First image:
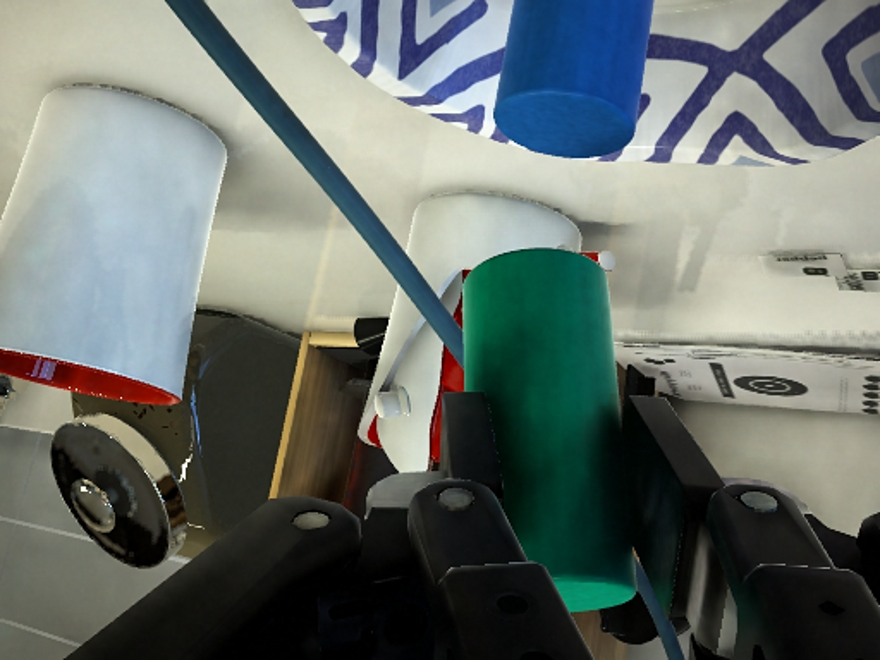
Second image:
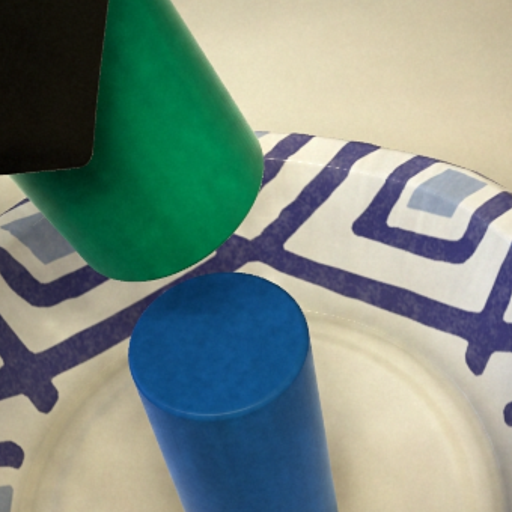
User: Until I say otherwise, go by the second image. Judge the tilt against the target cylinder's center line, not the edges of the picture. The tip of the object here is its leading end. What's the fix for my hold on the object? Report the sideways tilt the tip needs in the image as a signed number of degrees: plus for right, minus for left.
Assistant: -16.8°
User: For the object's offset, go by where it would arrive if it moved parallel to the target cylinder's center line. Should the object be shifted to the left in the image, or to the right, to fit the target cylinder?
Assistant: It should be shifted to the right.
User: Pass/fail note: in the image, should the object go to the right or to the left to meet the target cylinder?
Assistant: To the right
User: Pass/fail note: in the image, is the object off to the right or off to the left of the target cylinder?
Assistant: Off to the left
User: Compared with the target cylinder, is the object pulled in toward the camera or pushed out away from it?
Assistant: Pulled in
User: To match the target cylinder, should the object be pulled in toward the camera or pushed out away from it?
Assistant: Pushed out
